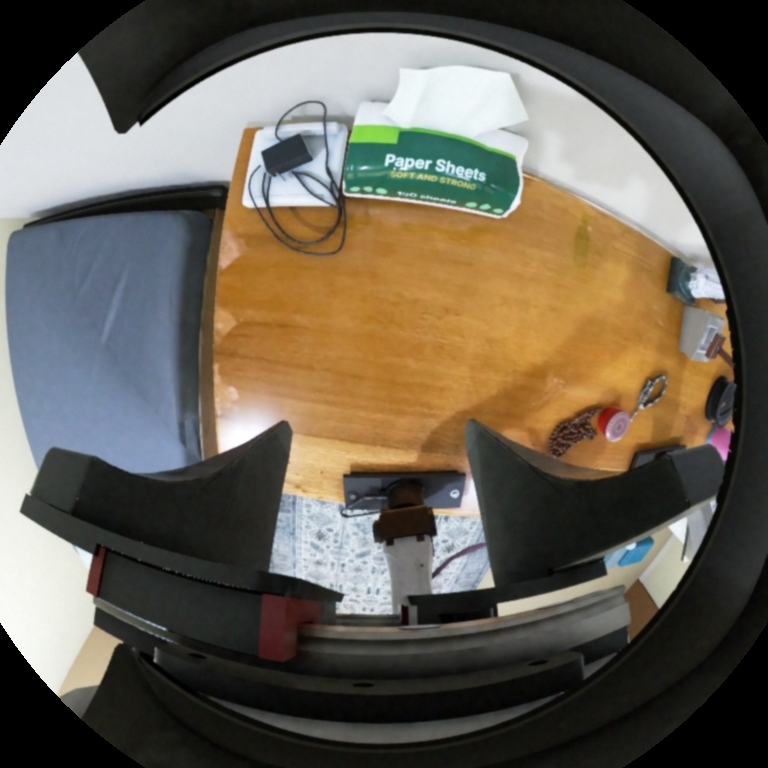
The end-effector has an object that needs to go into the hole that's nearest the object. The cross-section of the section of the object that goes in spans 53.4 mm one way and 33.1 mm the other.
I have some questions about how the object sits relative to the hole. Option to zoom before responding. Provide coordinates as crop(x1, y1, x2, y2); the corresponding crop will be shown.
crop(668, 280, 768, 380)
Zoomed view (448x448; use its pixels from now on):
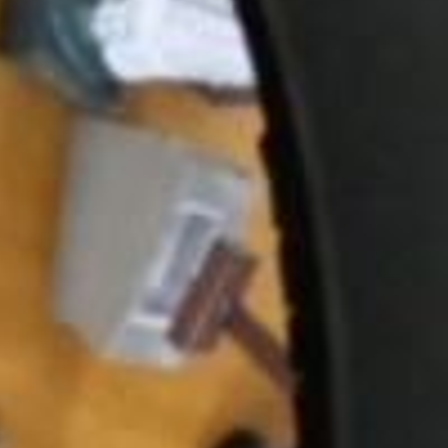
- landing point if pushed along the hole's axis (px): (168,256)
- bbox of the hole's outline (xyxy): [136, 209, 217, 320]
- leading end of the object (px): (203,288)
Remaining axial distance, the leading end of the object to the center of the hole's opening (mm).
Can't tell exactly from this far: roughly 11 to 87 mm. A closer look would help.
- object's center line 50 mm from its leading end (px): (273,359)
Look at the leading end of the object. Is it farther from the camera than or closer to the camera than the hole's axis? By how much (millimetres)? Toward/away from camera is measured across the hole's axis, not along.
Can't tell exactly from this view: somewhere between 18 mm closer and 0 mm. A closer look or another angle would help.
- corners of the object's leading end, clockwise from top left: (213,235), (242,240), (192,337), (161,336)
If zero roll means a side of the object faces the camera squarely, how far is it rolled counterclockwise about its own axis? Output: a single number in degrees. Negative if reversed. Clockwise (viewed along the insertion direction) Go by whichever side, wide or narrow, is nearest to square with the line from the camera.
+16
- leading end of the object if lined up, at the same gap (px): (212,297)
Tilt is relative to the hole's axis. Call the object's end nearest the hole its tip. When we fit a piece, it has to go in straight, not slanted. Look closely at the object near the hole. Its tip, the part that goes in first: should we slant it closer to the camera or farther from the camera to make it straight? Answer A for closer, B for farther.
B
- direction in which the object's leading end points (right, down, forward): [-0.03, -0.66, 0.75]
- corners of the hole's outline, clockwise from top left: (183,209), (217,218), (171,320), (136,314)
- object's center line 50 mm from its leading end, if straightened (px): (272,354)
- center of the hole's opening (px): (178,266)
